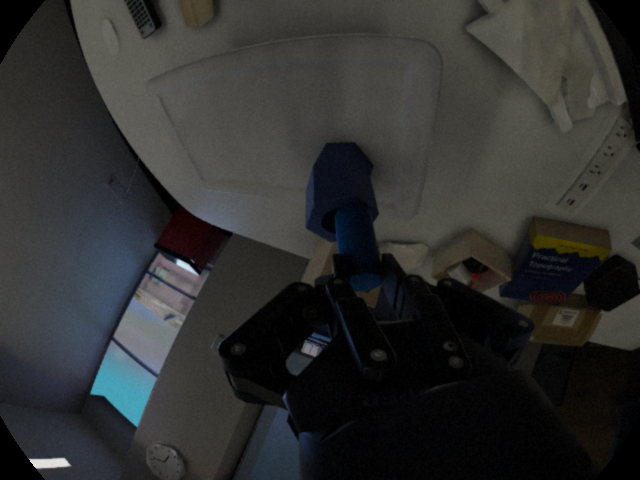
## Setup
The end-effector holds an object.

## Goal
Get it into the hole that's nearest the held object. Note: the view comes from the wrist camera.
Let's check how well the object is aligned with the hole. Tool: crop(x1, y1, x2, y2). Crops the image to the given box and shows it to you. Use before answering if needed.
crop(260, 170, 420, 330)
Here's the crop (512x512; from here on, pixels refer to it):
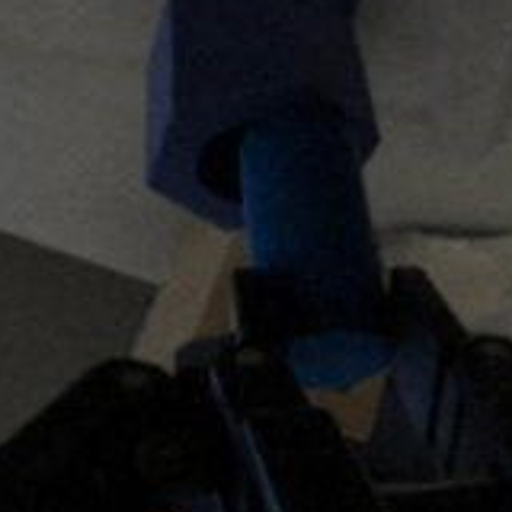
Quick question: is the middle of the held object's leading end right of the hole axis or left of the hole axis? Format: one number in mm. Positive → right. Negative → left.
+9.7
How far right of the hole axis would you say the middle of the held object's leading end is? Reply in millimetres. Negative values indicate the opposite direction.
+9.7
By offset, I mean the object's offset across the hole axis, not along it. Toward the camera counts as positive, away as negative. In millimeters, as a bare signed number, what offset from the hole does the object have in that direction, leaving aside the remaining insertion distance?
8.0
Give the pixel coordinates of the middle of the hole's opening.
(261, 165)
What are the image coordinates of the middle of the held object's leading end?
(297, 146)
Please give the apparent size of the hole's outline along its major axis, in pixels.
131 px
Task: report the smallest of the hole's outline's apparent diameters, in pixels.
83 px
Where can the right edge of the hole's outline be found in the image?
(326, 157)
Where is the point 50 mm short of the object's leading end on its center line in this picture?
(322, 325)
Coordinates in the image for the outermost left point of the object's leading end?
(239, 153)
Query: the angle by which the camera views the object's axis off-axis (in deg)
51°
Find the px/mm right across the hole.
3.8
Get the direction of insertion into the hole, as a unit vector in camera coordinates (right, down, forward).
[-0.03, -0.82, 0.58]
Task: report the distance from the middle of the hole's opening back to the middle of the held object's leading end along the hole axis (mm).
1.8 mm
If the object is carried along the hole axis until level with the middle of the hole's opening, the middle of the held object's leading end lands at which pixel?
(296, 141)
